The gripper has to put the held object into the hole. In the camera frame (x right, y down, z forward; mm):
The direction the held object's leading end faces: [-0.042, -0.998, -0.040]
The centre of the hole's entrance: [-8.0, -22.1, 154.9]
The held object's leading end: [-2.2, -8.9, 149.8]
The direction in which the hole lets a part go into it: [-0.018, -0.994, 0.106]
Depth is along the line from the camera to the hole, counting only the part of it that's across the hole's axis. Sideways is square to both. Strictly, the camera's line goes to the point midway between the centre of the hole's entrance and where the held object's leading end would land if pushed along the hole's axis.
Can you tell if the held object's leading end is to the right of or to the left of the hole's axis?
right

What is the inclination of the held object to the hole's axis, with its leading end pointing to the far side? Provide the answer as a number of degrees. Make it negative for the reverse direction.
-8

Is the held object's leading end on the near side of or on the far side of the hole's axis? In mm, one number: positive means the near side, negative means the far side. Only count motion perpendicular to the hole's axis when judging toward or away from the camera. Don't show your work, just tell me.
3.8

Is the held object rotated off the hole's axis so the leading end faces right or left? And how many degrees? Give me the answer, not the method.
left, 2°
